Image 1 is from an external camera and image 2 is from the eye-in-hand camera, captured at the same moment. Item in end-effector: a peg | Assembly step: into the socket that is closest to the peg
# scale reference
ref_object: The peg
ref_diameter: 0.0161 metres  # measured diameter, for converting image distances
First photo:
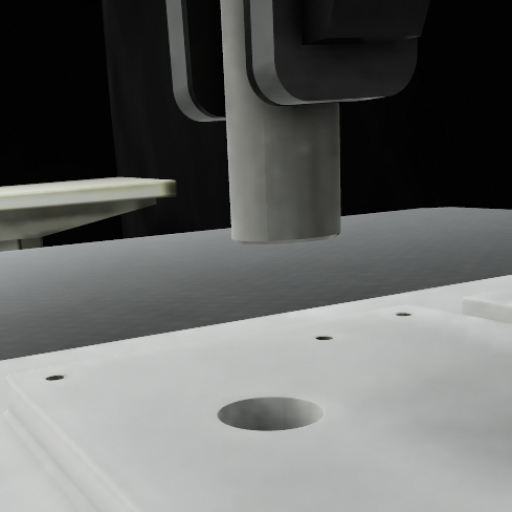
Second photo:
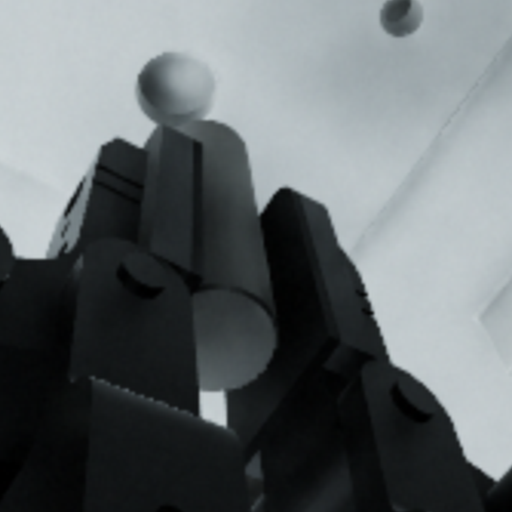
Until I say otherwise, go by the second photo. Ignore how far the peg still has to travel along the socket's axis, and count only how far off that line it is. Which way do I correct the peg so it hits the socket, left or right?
left

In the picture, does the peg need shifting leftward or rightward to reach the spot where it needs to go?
It needs shifting leftward.

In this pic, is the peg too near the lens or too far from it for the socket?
Too far
